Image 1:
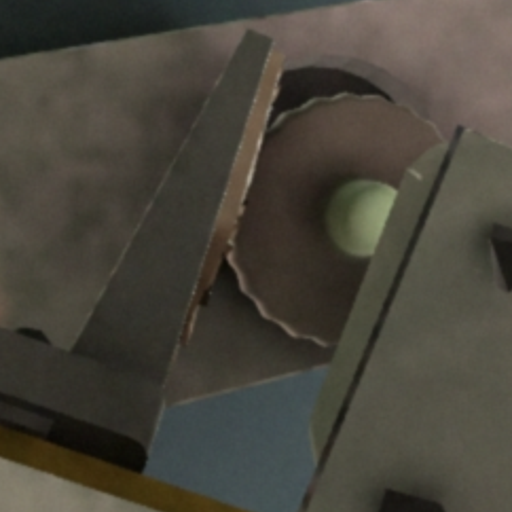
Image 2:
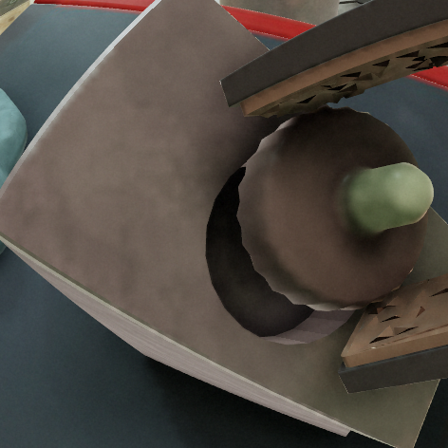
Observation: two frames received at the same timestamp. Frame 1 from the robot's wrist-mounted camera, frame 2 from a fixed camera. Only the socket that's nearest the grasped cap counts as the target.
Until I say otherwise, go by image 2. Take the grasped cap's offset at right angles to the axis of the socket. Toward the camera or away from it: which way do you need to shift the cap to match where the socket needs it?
Toward
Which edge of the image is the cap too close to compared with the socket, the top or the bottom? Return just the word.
top
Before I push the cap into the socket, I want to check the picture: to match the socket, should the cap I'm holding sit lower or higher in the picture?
lower
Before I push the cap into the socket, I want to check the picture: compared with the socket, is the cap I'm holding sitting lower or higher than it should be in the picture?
higher
